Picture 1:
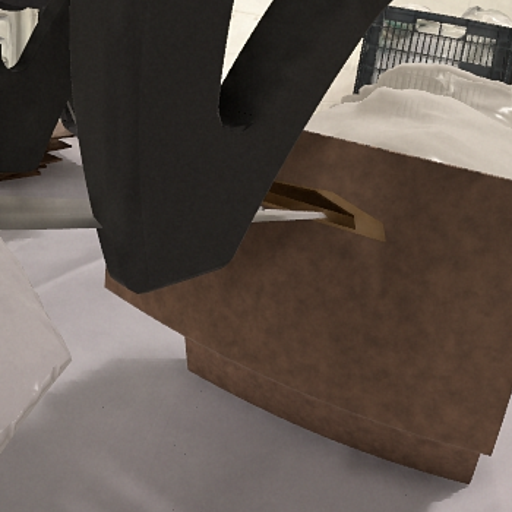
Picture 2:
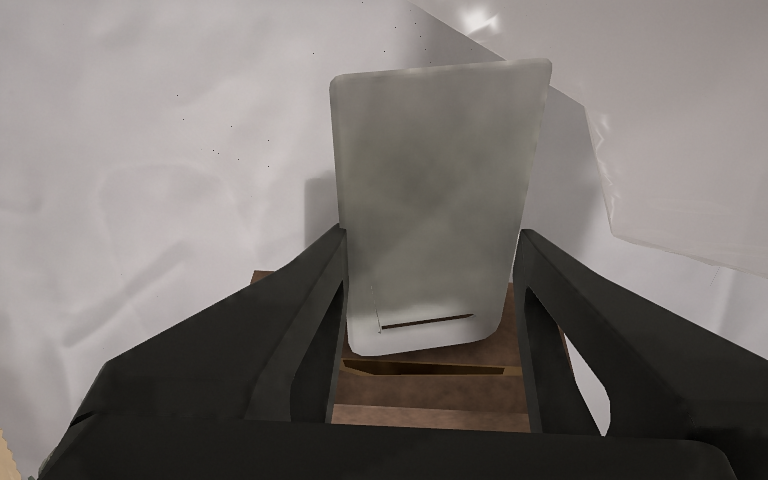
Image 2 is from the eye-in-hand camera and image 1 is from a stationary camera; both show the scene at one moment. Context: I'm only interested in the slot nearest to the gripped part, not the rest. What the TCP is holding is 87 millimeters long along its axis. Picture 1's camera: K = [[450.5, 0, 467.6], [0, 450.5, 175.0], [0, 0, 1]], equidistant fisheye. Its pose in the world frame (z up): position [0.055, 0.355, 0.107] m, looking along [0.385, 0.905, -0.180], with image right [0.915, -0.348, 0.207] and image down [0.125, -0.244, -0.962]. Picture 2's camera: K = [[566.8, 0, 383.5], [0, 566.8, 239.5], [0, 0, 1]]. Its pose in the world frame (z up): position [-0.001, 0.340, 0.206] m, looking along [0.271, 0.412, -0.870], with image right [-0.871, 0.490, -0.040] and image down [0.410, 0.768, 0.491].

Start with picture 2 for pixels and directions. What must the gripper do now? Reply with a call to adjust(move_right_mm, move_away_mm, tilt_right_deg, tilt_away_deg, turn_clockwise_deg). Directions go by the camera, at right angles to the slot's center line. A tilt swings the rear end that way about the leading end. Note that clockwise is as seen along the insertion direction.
adjust(0.4, -4.9, 1, 1, 0)
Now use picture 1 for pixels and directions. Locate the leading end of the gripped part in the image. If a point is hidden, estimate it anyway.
(237, 209)
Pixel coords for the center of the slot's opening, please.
(251, 184)
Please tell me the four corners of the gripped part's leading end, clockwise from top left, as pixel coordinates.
(171, 202), (319, 211), (319, 215), (171, 206)
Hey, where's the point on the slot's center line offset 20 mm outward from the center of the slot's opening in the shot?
(183, 179)
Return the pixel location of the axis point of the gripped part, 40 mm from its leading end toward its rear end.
(61, 207)
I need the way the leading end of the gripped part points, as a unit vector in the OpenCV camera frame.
[0.10, 0.07, 0.99]
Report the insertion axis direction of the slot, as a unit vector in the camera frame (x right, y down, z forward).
[0.13, 0.06, 0.99]
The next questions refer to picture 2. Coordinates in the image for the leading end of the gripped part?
(424, 349)
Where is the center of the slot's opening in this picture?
(423, 370)
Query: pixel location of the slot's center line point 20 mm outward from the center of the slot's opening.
(428, 325)
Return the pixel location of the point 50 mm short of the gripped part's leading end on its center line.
(434, 217)
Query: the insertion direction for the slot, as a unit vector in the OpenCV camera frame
[-0.02, 0.75, 0.66]
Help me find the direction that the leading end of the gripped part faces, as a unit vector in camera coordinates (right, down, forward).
[0.00, 0.74, 0.67]
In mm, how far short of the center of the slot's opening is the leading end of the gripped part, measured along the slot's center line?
3.1 mm
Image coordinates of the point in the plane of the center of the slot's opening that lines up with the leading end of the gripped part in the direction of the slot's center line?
(423, 356)
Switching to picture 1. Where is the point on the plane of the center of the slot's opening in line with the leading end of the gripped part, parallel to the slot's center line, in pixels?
(246, 208)
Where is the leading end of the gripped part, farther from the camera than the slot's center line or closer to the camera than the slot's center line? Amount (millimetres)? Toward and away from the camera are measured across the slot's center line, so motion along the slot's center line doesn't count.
Farther, 1.3 mm
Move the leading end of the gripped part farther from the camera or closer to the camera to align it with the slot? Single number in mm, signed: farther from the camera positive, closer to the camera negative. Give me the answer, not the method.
-1.3
